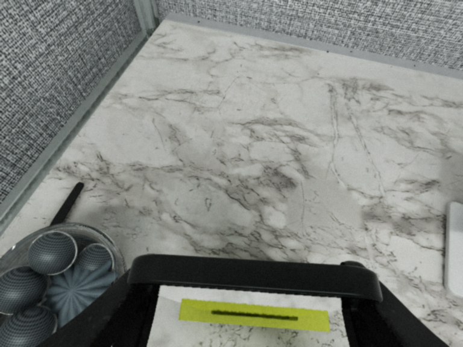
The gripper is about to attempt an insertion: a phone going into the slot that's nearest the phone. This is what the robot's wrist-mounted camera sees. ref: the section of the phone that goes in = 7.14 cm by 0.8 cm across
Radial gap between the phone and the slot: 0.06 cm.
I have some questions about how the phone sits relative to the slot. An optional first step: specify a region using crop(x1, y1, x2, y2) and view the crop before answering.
crop(140, 107, 380, 347)
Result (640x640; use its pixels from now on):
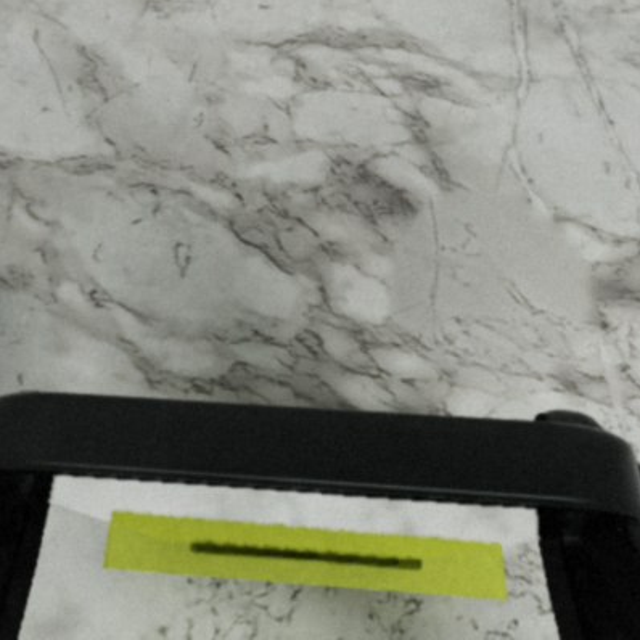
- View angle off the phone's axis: 3 degrees

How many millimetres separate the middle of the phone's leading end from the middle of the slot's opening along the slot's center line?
Can't tell exactly from nearly end-on: roughly 12 to 36 mm. A look from the side would help.

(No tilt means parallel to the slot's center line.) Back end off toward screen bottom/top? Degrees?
Toward screen top, 3°

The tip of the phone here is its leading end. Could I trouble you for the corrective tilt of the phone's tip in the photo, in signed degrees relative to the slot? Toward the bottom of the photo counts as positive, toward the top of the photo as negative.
-3°
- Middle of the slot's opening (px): (305, 545)
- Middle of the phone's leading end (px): (286, 535)
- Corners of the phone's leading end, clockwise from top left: (187, 512), (390, 527), (391, 559), (184, 543)

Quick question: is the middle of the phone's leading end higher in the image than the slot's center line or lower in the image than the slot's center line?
Higher
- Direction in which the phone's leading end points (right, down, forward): [0.05, 0.53, 0.85]

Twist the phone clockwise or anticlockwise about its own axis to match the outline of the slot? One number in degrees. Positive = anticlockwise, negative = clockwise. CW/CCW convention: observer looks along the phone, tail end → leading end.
0
